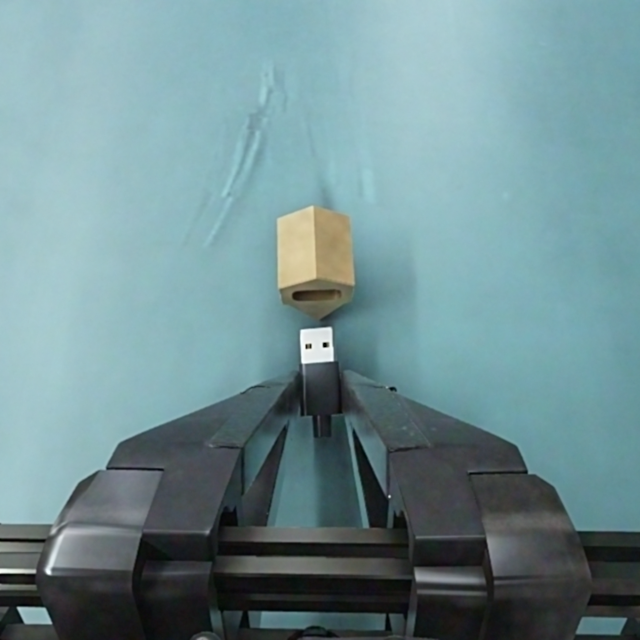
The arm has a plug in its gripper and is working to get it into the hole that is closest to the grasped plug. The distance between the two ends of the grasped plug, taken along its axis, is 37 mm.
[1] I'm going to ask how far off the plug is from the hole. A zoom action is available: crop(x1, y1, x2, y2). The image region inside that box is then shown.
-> crop(220, 280, 420, 480)
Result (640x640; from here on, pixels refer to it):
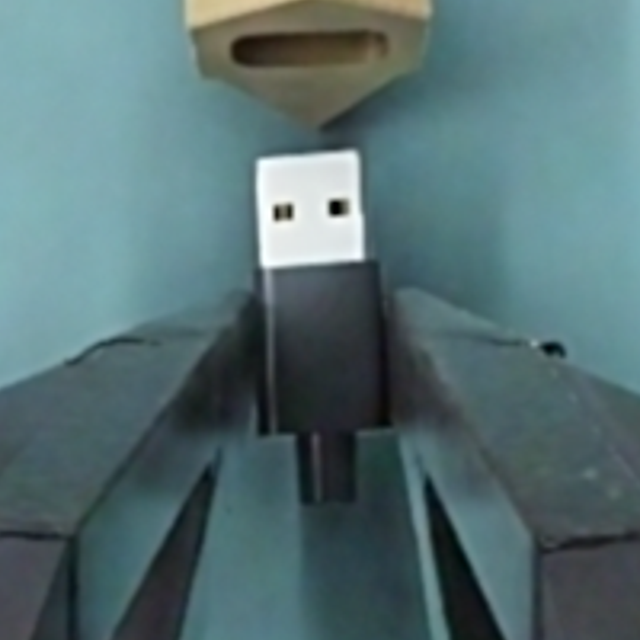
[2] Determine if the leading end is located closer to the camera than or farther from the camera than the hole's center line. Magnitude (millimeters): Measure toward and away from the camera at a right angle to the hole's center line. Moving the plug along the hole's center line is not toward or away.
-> farther, 8.1 mm
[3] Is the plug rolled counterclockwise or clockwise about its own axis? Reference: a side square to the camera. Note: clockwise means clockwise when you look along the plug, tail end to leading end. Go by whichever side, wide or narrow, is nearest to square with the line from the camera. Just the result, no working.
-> counterclockwise
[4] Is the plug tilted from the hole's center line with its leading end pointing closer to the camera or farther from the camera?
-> closer
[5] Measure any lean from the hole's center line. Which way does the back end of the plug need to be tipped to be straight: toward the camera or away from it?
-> The back end needs to be tipped toward the camera.
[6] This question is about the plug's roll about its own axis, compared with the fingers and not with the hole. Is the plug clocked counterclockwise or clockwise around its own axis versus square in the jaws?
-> counterclockwise
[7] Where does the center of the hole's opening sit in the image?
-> (309, 49)
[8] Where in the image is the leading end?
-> (312, 160)
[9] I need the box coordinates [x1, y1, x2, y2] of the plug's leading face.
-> [254, 151, 368, 168]
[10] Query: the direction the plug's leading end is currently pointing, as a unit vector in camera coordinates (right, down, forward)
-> [-0.05, -0.97, 0.24]
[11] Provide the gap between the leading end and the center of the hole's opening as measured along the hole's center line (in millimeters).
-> 9.9 mm
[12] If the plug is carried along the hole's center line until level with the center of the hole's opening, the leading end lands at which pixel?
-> (308, 76)
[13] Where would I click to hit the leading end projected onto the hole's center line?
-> (313, 136)
